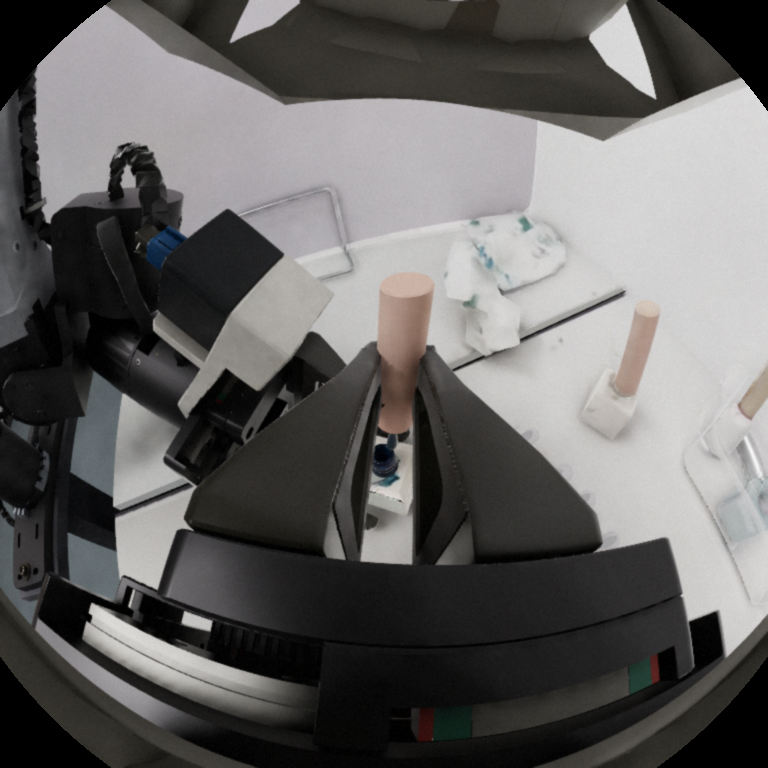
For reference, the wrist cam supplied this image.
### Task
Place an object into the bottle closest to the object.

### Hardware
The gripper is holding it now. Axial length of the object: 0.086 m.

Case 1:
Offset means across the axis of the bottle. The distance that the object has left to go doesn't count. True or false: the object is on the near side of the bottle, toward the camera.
False
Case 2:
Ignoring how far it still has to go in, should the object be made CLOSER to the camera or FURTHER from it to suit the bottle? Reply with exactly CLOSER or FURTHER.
CLOSER
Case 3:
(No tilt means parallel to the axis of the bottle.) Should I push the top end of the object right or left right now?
Left
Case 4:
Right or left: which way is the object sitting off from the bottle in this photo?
right
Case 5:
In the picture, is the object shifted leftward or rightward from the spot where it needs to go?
It's shifted rightward.
